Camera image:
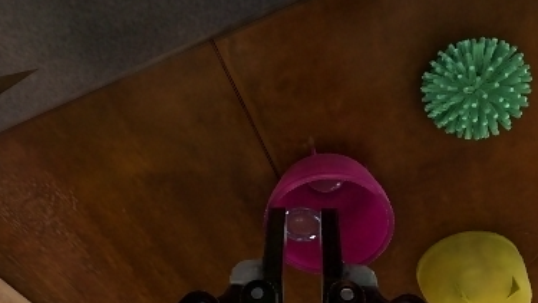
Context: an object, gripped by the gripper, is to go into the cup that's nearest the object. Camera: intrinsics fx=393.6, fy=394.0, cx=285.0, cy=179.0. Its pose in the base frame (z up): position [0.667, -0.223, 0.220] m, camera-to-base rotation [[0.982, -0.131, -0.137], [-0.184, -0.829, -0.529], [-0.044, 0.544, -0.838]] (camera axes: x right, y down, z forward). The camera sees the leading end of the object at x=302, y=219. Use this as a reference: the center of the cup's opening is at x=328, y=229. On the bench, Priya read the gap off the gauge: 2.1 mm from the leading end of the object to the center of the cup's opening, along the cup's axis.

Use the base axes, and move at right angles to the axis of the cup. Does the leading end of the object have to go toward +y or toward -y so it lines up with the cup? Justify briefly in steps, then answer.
Move to the right ≈ 11.6 mm, along [0.99, -0.12, 0.00]
Move away from the viewer ≈ 7.6 mm, along [-0.12, -0.99, 0.00]
y: 11.6 × -0.12 + 7.6 × -0.99 = -8.9 mm
Answer: -y
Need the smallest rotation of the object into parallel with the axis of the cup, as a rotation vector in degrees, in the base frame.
[-5, 0, 0]
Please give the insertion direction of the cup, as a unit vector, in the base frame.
[0.00, 0.00, -1.00]
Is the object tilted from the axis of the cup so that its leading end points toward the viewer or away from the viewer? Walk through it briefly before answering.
If it were straight, the object would be seen about 39° from end-on
It's seen about 44° from end-on
Its tail end leans 44 - 39 = 5° away from the viewer, so its leading end points toward the viewer
Answer: toward
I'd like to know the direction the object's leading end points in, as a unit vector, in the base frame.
[0.00, 0.09, -1.00]
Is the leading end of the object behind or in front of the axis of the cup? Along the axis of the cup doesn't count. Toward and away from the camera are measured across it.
in front
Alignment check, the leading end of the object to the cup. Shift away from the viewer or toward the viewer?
away
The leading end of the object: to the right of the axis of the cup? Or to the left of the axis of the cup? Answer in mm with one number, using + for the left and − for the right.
11.6
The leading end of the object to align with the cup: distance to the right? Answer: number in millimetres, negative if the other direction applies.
11.6
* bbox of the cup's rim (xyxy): [269, 179, 389, 271]
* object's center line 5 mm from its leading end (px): x=302, y=227
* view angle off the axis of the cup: 40 deg
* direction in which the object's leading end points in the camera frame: [0.03, -0.62, 0.78]
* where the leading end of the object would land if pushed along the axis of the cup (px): x=302, y=216
